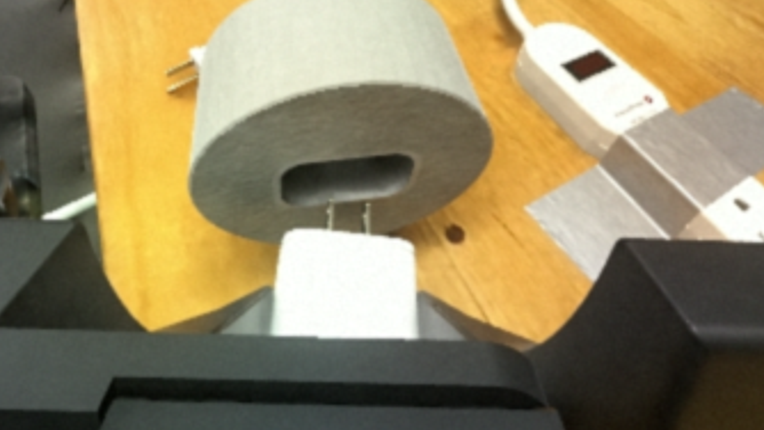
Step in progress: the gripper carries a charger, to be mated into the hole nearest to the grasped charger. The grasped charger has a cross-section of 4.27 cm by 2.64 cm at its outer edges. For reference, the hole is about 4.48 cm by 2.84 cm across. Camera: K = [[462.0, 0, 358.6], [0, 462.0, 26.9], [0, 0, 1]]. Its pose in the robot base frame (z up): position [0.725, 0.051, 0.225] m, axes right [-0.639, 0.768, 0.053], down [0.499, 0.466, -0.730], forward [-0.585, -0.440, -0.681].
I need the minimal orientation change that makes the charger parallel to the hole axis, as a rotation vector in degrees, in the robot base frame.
[1, -1, 11]
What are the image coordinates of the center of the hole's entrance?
[347, 181]
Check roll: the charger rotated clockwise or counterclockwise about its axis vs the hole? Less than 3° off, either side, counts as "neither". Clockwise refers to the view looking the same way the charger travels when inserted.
clockwise
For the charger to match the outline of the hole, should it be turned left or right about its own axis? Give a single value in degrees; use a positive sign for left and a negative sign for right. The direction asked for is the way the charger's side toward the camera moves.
+8
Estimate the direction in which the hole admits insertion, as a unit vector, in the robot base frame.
[-0.65, -0.76, 0.00]
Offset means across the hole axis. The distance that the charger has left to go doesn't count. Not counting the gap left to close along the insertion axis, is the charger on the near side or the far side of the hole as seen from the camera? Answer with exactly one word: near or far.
far
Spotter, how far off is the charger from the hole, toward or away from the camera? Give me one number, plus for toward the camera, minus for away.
-12 mm
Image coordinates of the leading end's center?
[348, 201]
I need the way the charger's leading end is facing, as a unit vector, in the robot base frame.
[-0.78, -0.62, 0.02]
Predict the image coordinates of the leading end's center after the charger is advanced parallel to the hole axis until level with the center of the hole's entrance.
[347, 198]
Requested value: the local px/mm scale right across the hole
3.0
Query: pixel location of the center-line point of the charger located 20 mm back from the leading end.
[346, 261]
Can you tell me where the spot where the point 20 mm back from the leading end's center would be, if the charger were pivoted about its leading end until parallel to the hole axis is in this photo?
[357, 260]
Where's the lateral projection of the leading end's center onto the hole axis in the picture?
[348, 184]
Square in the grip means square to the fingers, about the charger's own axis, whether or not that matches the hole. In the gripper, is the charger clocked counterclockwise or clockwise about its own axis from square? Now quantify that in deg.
11° clockwise
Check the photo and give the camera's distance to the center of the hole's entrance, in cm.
16.5 cm
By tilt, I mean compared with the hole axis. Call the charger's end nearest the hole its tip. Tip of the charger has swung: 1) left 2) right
2
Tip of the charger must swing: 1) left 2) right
1
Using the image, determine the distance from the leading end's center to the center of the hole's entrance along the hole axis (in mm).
1
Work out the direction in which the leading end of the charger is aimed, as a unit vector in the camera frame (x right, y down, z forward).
[0.02, -0.70, 0.72]
